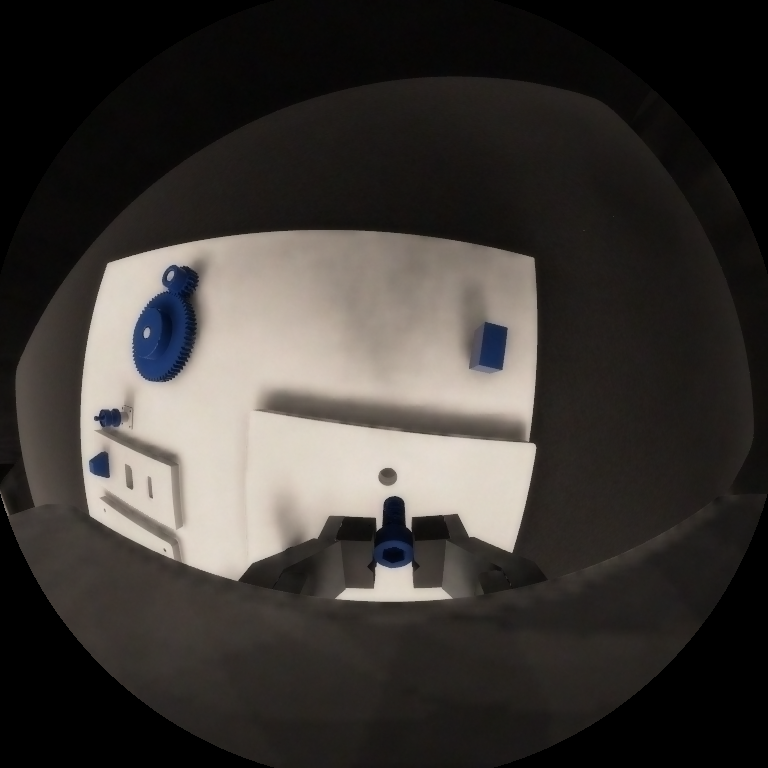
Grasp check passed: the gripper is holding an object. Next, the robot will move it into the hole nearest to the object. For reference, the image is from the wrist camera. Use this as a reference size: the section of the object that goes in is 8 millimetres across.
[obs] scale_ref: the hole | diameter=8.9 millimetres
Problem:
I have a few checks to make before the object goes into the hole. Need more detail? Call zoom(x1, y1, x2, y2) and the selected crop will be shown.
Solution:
zoom(330, 450, 440, 560)
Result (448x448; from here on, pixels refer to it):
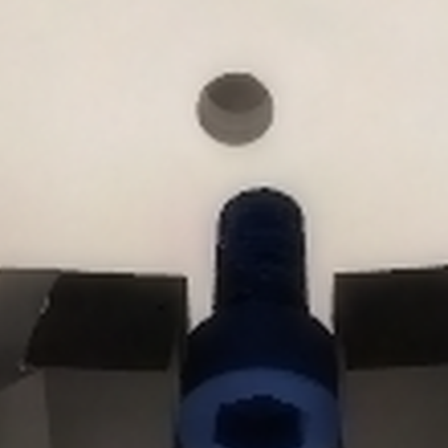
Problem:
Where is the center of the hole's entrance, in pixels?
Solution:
(235, 109)
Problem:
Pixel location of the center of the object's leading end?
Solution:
(261, 219)
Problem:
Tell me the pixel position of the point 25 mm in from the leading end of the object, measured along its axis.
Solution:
(260, 399)
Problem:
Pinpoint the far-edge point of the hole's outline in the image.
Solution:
(233, 145)
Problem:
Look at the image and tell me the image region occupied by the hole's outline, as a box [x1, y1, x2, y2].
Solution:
[197, 73, 273, 144]
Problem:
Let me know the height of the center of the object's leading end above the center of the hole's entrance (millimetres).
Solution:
29 mm
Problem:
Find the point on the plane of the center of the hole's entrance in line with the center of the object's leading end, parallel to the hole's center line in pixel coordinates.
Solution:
(261, 130)
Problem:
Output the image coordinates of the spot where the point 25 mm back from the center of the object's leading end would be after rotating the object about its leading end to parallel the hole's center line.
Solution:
(260, 341)
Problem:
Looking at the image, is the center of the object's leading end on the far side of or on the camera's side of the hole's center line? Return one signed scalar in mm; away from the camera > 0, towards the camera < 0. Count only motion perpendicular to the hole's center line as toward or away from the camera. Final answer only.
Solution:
+3
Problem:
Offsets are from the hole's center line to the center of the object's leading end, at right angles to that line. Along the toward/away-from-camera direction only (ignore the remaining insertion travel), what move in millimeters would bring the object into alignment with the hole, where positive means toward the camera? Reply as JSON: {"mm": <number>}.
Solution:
{"mm": 3}
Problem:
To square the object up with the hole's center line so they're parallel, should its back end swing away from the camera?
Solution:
No
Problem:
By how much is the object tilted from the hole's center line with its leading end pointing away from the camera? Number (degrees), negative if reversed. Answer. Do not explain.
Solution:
-13
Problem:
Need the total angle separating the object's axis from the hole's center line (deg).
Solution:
13°
